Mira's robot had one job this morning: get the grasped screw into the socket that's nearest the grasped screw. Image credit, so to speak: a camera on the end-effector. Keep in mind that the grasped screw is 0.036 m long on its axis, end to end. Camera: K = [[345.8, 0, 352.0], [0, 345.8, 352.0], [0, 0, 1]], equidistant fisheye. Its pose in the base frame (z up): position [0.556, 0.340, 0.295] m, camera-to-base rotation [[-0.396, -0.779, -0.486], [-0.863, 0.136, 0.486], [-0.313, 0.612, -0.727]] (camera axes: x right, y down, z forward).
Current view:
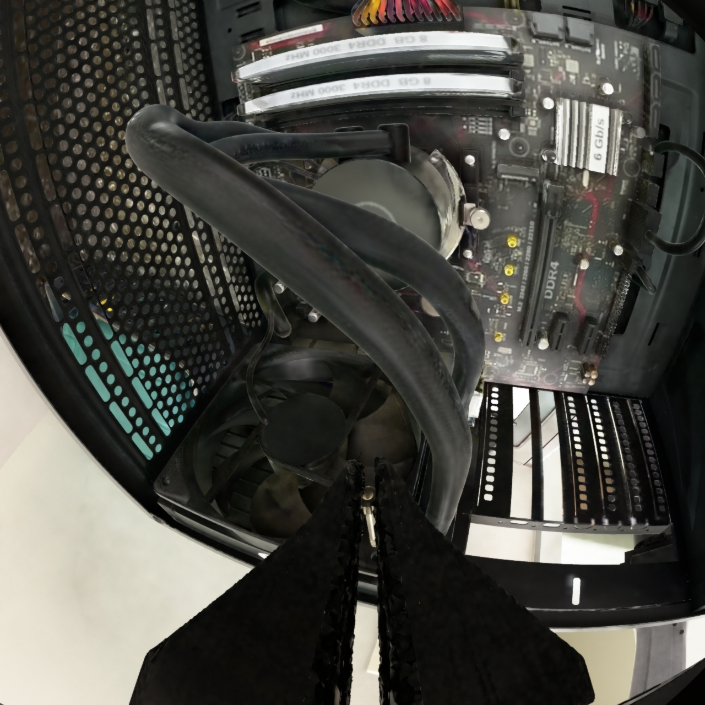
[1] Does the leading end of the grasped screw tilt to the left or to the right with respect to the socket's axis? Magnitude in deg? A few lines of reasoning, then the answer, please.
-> Leading end at (375, 543)
30 mm back along its center line: (369, 504)
If it were straight, that would be at (370, 510)
The difference has a component of 0.7 px to the left
At about 3.27 px/mm, that's 0.7 / 3.27 = 0.2 mm
Its tail end leans asin(0.2 / 30) = 0° that way
Answer: 0°
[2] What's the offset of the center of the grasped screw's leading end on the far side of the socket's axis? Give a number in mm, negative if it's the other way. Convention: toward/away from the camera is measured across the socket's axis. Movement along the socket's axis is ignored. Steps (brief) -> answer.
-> Leading end at (375, 543), socket at (376, 556)
Gap along the axis ≈ 1.2 mm
Pushed straight in, it lands at (375, 544)
Its miss has a component of 12.1 px further from the camera
Scale that way ≈ 2.39 px/mm
Offset = 12.1 / 2.39 = 5.1 mm
Answer: 5.1
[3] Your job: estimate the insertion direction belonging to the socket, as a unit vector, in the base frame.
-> [-0.95, 0.32, 0.00]
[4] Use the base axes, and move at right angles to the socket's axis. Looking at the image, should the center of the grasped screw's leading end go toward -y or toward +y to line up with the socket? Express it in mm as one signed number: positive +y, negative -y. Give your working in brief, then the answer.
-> Move to the right ≈ -0.1 mm, along [-0.29, -0.87, -0.40]
Move further from the camera ≈ -5.1 mm, along [0.13, 0.38, -0.92]
y: -0.1 × -0.87 + -5.1 × 0.38 = -1.9 mm
Answer: -1.9
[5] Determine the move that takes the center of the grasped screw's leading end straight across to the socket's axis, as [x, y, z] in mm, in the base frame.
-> [-0.6, -1.9, 4.7]
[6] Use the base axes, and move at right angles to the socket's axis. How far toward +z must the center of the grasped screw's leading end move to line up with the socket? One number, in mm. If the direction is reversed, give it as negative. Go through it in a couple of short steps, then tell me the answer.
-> Move to the right ≈ -0.1 mm, along [-0.29, -0.87, -0.40]
Move further from the camera ≈ -5.1 mm, along [0.13, 0.38, -0.92]
z: -0.1 × -0.4 + -5.1 × -0.92 = 4.7 mm
Answer: 4.7
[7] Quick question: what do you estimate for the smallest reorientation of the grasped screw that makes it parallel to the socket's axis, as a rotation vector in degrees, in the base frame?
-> [-1, -3, -2]
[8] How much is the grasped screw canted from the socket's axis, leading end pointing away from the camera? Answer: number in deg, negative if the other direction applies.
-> -4
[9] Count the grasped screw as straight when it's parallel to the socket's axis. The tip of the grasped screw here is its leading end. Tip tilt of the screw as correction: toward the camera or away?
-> As correction, the tip should be tilted 4° away from the camera.
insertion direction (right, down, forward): [0.10, 0.78, 0.62]
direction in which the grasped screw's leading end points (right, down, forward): [0.11, 0.82, 0.56]
